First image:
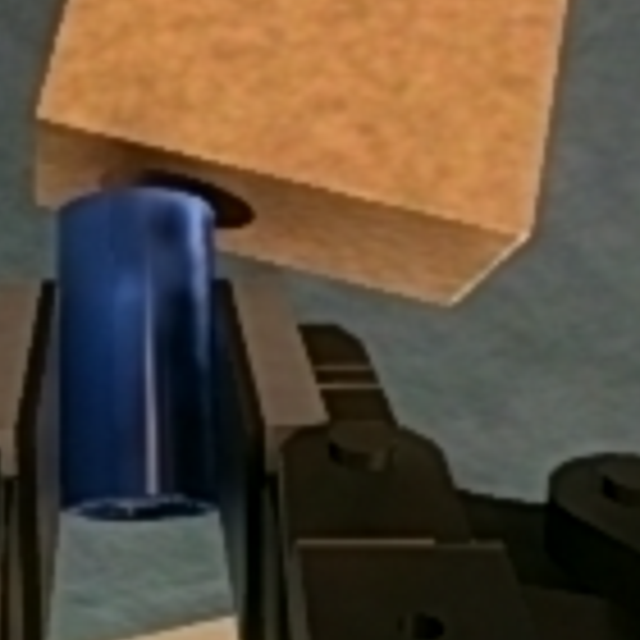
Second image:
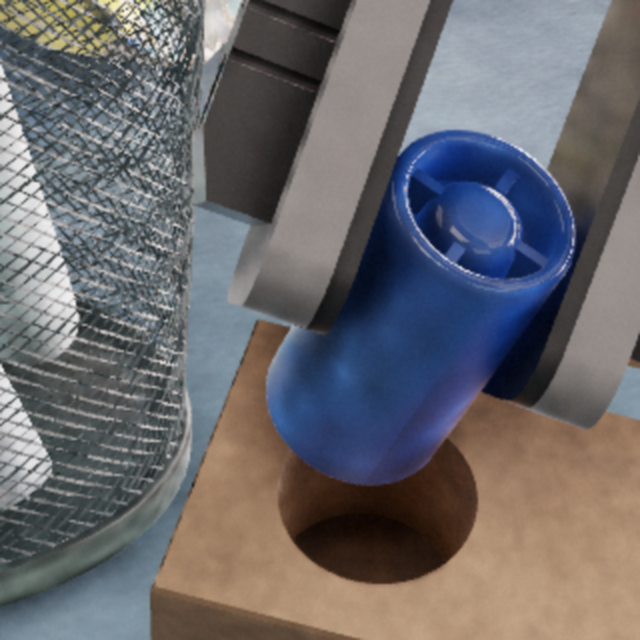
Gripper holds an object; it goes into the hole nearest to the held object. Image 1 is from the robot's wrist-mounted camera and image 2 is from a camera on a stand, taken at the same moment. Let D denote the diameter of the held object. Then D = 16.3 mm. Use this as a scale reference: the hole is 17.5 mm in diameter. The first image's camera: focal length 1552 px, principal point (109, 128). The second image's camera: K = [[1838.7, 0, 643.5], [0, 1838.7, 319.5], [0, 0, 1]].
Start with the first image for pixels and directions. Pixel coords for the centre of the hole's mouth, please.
(175, 200)
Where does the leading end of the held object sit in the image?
(133, 212)
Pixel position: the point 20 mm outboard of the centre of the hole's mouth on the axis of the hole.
(132, 379)
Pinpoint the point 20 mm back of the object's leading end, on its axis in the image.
(138, 406)
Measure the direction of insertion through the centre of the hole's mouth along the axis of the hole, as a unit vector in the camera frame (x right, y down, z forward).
[0.24, -0.91, 0.34]
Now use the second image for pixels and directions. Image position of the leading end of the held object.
(355, 404)
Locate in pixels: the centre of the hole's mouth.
(378, 495)
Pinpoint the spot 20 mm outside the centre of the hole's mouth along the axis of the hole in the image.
(401, 365)
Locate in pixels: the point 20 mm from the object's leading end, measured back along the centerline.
(437, 281)
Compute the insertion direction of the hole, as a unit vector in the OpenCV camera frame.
[-0.20, 0.59, 0.78]
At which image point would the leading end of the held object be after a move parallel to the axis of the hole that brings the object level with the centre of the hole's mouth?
(351, 430)
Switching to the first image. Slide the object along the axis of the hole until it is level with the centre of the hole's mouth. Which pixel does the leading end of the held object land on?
(142, 174)
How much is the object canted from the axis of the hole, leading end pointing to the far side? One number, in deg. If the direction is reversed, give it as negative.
1
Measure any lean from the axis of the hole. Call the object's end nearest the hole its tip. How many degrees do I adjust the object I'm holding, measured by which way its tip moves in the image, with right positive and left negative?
15°
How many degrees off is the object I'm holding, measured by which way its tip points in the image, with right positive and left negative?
-15°
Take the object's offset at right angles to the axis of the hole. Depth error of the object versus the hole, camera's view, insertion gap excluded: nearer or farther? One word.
nearer
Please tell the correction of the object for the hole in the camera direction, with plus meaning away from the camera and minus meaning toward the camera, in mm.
+5.8 mm
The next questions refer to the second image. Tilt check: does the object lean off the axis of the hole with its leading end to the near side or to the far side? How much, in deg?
far side, 1°
